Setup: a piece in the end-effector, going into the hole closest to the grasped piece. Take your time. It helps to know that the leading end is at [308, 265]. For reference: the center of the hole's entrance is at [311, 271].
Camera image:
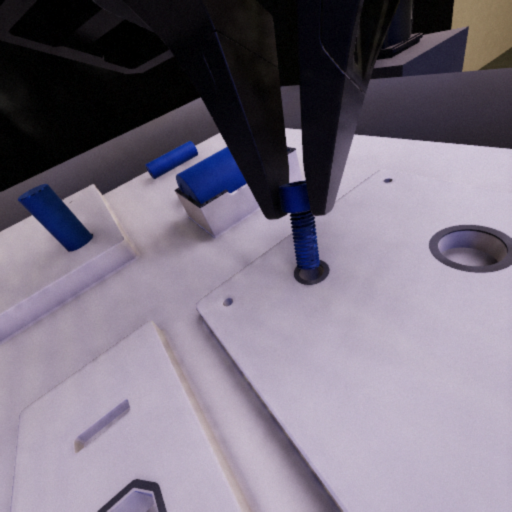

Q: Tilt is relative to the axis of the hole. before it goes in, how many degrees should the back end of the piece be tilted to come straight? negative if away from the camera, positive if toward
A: +21°

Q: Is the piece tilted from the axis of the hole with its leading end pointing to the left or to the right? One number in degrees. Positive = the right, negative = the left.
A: -6

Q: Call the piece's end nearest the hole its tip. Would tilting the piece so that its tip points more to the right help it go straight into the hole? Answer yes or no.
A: yes

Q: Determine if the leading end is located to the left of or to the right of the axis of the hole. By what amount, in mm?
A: 0 mm
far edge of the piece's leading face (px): [306, 261]
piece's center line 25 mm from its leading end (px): [299, 194]
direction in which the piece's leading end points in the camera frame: [0.18, 0.93, 0.33]
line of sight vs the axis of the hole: 45°
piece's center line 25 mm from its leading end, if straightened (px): [293, 205]
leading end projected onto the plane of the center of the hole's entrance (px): [309, 271]
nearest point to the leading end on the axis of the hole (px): [309, 265]
